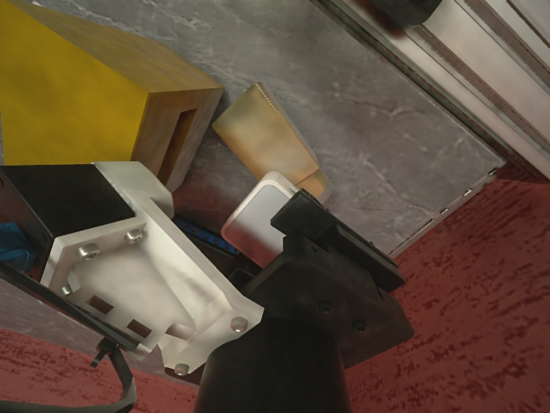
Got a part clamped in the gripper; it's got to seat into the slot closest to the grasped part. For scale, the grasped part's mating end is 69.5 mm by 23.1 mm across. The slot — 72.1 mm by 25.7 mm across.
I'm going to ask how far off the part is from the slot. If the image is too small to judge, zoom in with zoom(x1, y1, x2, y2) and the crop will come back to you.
zoom(90, 30, 320, 260)
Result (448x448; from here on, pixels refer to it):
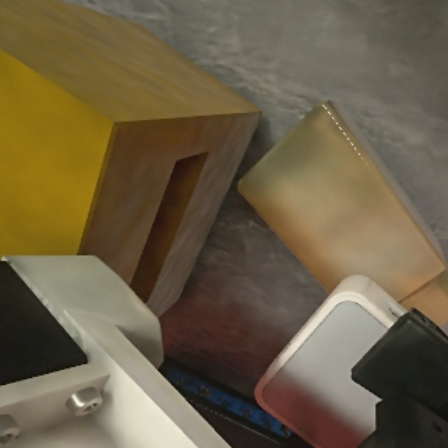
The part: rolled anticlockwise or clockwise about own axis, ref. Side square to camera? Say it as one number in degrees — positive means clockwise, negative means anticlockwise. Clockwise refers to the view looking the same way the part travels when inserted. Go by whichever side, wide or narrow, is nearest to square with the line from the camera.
-30
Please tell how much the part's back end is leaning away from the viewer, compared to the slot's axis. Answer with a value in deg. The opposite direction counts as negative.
-2
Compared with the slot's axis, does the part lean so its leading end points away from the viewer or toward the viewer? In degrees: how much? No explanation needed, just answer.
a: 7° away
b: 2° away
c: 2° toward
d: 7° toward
b
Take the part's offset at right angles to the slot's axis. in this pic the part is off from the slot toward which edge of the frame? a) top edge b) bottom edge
b
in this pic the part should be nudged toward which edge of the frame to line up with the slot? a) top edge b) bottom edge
a
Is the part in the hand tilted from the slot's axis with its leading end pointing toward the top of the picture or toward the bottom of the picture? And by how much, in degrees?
Up, 8°
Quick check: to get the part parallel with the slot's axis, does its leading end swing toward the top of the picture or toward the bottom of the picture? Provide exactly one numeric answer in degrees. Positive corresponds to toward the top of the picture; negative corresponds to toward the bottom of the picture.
-8
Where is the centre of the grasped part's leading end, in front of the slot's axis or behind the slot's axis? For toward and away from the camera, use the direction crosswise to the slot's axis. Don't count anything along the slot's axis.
Behind
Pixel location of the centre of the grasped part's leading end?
[299, 332]
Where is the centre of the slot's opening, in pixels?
[160, 243]
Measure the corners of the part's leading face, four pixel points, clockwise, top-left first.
[348, 272], [338, 289], [250, 391], [268, 365]
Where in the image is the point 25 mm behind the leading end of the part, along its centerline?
[345, 369]
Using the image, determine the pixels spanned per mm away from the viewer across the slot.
0.8
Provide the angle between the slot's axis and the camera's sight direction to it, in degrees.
74°
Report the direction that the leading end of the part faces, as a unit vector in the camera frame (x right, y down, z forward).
[-0.76, -0.62, -0.18]
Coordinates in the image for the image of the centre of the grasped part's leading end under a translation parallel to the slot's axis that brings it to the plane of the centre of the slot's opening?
[159, 250]
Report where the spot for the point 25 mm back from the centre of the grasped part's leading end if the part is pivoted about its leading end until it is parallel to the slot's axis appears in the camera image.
[349, 362]
